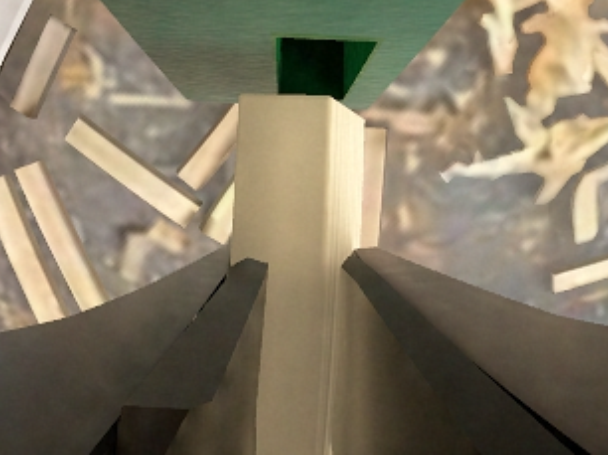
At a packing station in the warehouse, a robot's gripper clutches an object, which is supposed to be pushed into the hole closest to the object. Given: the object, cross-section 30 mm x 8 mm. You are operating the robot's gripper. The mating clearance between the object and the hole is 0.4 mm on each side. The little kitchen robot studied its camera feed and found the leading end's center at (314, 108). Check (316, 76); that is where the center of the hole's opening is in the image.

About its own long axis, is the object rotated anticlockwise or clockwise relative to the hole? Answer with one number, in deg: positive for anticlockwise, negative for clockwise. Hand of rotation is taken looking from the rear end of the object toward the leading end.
13

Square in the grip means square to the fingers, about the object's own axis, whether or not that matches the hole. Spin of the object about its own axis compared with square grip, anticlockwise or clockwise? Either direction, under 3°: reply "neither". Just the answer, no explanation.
Anticlockwise

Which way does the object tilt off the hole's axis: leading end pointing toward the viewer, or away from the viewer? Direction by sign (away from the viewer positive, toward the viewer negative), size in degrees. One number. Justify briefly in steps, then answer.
If it were straight, the object would be seen about 81° from end-on
It's seen about 86° from end-on
Its rear end leans 86 - 81 = 5° away from the viewer, so its leading end points toward the viewer
Final answer: -5
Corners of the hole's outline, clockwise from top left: (275, 37), (378, 41), (342, 100), (277, 97)
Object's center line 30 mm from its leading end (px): (301, 377)
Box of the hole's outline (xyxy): [275, 37, 378, 100]
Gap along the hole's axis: 3.6 mm
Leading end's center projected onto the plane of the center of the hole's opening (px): (316, 75)
